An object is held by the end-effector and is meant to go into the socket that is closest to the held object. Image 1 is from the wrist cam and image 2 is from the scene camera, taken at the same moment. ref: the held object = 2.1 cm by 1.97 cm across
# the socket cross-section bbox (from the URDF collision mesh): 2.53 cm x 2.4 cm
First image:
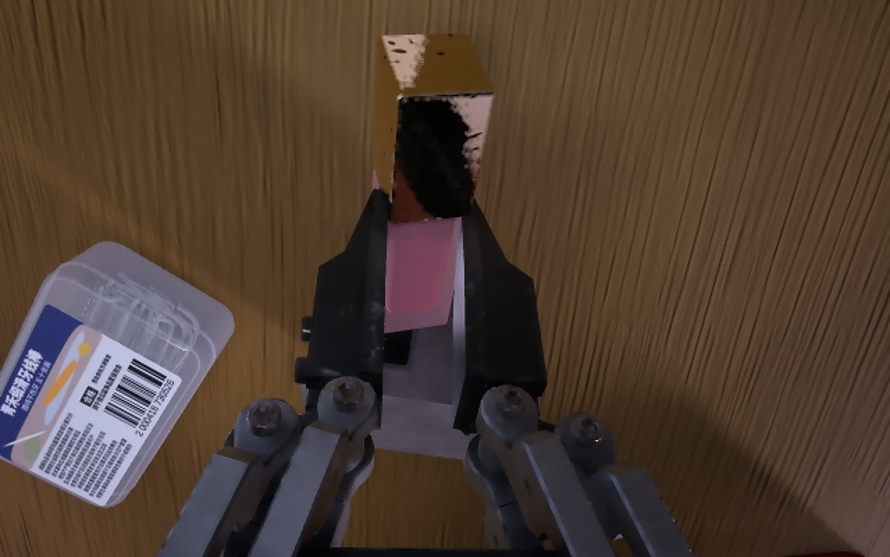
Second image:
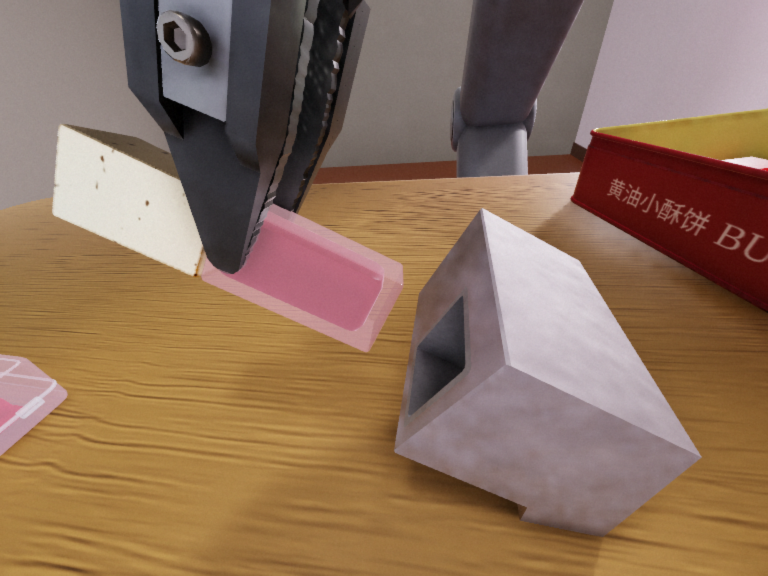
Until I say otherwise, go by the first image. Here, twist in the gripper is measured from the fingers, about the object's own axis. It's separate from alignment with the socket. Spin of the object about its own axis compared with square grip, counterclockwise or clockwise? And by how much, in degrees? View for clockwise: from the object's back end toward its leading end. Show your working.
Across its leading end, its midline runs from (374, 305) to (439, 296)
Square in the fingers, that would run from (373, 299) to (440, 302)
So it's rolled about 13° counterclockwise
Final answer: 13° counterclockwise
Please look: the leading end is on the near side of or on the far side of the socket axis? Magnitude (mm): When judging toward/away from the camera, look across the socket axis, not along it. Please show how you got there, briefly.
The first image: leading end at (407, 301), socket at (375, 325)
The second image: leading end at (387, 306), socket at (435, 355)
Let g be the gap along the axis, d the offset away from the first image's camera, and s the offset to the right in the first image
s ≈ 9.2 mm
In the first image it looks 7.6 mm out along the axis: 0.54 g + 0.84 d - 0.04 s = 7.6
In the second image it looks 17.0 mm out along the axis: 0.93 g + 0.24 d + 0.27 s = 17.0
Solving: g = 15.8 mm, d = -0.7 mm
Final answer: 0.7 mm to the near side
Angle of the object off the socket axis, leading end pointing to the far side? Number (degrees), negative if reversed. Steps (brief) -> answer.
If it were straight, the object would be seen about 35° from end-on
It's seen about 36° from end-on
Its back end leans 36 - 35 = 1° to the far side, so its leading end points to the near side
Final answer: -1
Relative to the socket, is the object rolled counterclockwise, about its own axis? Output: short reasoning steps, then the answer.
Across its leading end, its midline runs from (374, 305) to (439, 296)
Matched to the socket, that would run from (374, 296) to (439, 305)
So it's rolled about 20° counterclockwise
Final answer: Yes
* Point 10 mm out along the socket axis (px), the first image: (375, 308)
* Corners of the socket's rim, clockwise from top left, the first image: (345, 288), (417, 298), (407, 365), (329, 354)
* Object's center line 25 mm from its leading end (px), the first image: (413, 246)
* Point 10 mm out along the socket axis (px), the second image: (401, 339)
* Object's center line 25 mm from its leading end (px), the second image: (303, 267)
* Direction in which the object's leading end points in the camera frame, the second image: [0.90, 0.42, 0.10]
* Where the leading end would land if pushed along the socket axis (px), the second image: (437, 330)
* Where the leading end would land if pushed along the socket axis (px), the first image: (404, 329)
